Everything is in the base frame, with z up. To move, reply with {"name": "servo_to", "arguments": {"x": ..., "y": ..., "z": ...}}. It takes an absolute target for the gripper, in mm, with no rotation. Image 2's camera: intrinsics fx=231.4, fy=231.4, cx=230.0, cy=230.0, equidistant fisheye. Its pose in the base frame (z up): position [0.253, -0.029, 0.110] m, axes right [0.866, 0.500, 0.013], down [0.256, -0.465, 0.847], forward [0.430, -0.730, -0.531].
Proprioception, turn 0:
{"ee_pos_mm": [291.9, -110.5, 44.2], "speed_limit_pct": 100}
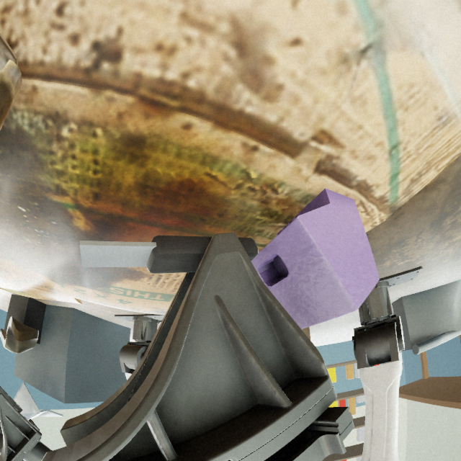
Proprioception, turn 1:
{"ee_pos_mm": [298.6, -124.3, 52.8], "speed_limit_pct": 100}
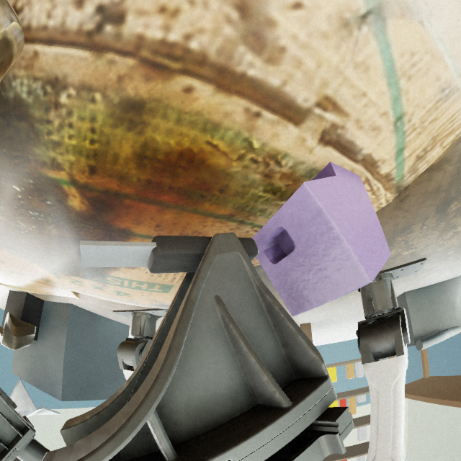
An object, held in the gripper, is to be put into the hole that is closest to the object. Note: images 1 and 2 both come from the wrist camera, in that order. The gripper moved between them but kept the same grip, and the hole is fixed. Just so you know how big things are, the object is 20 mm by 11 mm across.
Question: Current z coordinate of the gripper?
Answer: 52.8 mm
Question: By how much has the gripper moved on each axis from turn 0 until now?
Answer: [6.7, -13.8, 8.6]
